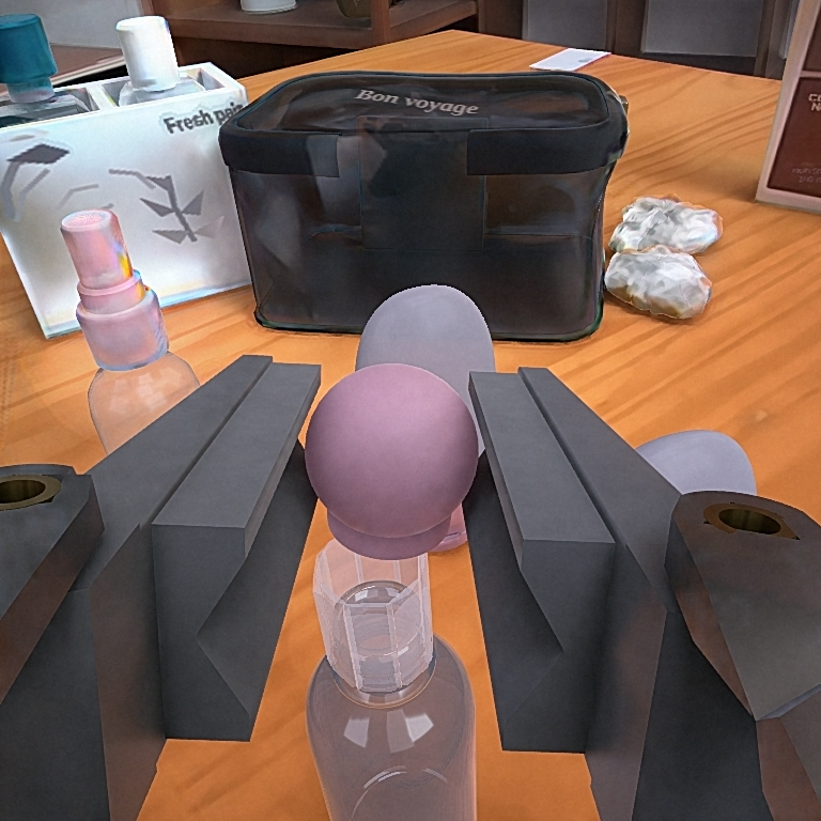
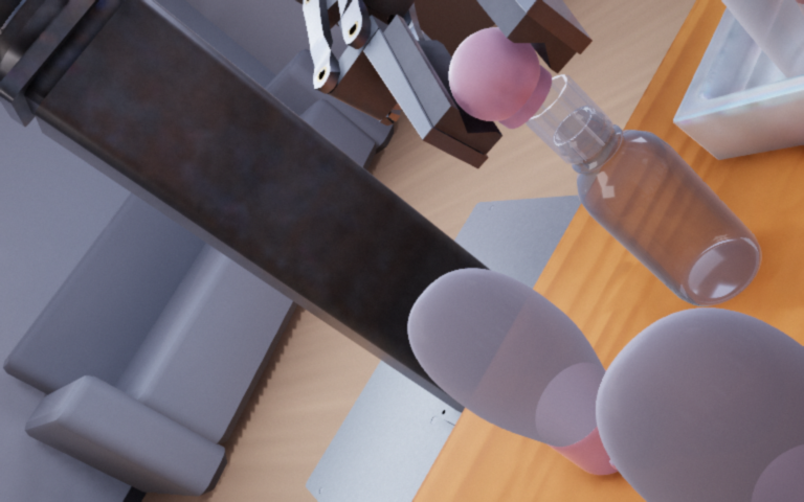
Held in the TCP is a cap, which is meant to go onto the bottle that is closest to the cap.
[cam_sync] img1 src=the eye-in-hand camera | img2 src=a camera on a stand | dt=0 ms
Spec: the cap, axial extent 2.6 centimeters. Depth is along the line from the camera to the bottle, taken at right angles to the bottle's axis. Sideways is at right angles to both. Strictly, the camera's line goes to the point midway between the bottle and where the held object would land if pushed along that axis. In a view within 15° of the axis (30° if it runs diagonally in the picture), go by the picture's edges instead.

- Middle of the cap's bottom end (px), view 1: (389, 517)
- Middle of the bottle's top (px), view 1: (370, 564)
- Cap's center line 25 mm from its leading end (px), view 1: (394, 379)
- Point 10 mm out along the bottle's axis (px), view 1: (363, 518)
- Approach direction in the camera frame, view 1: [0.06, 0.79, 0.60]
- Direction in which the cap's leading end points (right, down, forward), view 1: [-0.05, 0.84, 0.54]
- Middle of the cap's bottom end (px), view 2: (528, 100)
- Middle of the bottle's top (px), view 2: (544, 97)
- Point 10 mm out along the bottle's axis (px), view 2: (521, 74)
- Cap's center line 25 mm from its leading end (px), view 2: (461, 50)
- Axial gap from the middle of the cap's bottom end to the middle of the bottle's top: 0.0049 m
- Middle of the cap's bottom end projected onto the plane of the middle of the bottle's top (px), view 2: (539, 111)
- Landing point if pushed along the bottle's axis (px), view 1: (391, 538)

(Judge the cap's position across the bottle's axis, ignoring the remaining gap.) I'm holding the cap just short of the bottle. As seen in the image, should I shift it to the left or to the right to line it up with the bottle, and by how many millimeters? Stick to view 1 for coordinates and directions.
To the left, 3.8 mm

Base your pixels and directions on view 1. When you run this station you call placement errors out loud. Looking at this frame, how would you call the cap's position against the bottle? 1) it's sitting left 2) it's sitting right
2

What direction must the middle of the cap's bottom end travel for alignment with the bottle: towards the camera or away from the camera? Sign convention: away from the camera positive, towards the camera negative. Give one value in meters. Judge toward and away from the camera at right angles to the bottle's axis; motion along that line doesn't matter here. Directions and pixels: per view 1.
-0.0046

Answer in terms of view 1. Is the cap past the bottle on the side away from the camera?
Yes

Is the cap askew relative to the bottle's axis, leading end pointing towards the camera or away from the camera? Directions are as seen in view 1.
Towards

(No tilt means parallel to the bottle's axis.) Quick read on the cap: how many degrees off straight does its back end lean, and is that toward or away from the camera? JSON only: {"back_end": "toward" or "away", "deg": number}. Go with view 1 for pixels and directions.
{"back_end": "away", "deg": 3}

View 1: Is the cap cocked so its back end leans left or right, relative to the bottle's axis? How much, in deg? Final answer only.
Right, 7°

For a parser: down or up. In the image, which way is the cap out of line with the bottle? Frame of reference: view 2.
down

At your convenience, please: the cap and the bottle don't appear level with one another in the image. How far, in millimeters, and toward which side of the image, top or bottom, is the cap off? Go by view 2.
Toward the bottom, 3.8 mm
